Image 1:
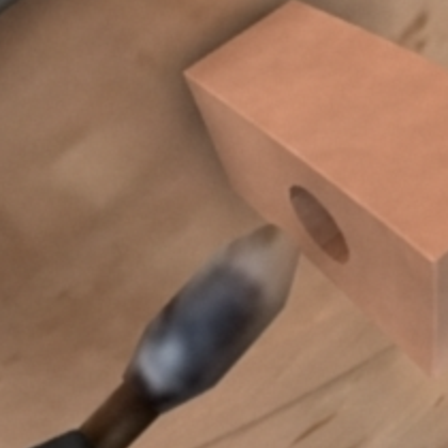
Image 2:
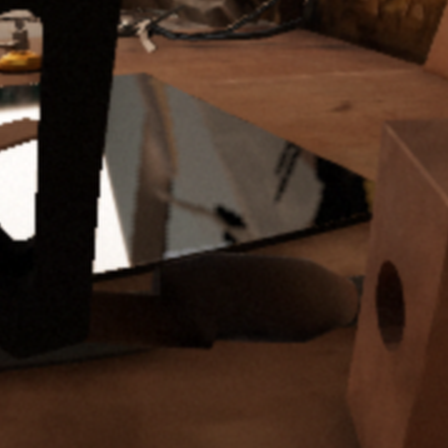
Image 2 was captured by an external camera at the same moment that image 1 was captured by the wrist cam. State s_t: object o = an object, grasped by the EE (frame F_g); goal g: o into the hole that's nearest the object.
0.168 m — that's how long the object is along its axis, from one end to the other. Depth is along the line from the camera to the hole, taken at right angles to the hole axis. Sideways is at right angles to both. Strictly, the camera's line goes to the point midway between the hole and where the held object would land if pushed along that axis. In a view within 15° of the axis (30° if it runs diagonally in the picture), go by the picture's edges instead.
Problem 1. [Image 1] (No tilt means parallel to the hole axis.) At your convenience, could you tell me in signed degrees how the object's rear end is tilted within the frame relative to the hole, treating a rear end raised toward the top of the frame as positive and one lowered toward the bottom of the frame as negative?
-13°
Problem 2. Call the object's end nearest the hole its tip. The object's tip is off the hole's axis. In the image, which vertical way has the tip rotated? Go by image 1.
Up
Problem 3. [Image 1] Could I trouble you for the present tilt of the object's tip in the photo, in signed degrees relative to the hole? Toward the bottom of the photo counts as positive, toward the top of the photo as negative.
-13°
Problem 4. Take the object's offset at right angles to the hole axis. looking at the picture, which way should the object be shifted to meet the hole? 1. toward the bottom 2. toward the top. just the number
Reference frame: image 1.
1
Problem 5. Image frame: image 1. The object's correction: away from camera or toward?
Away from the camera.
